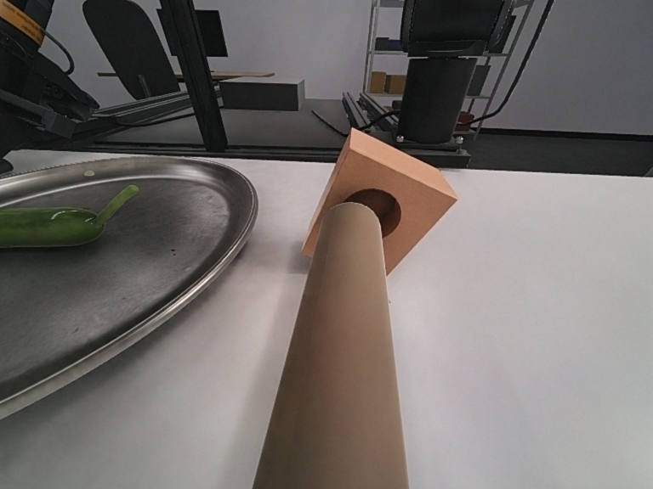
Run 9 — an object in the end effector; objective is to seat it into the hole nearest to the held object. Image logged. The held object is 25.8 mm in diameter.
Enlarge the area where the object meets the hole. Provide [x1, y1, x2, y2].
[220, 70, 550, 400]
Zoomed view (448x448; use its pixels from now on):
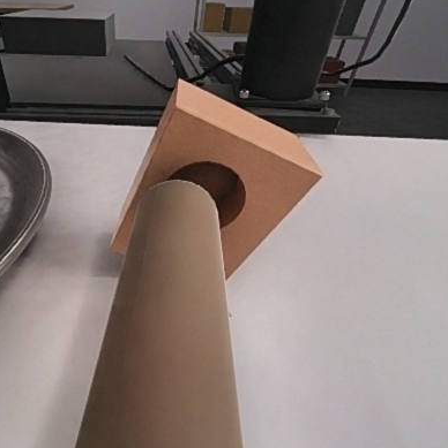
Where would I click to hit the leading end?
[176, 211]
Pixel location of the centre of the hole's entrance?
[202, 200]
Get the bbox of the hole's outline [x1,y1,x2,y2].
[160, 161, 246, 232]
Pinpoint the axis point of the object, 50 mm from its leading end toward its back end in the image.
[166, 350]
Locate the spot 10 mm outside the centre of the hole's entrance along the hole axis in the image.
[203, 216]
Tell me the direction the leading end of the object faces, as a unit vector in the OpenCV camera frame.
[0.13, -0.63, 0.77]
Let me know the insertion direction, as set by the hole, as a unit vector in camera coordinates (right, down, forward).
[0.11, -0.64, 0.76]
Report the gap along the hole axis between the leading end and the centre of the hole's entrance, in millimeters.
9.0 mm
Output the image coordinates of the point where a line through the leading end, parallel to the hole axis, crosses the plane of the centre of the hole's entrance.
[177, 197]
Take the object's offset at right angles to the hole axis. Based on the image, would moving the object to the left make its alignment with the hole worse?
Yes
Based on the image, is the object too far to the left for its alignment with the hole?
Yes
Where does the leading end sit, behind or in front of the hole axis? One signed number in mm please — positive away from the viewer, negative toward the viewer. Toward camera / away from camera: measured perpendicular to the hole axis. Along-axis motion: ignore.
-1.4
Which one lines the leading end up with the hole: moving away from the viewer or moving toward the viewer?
Away
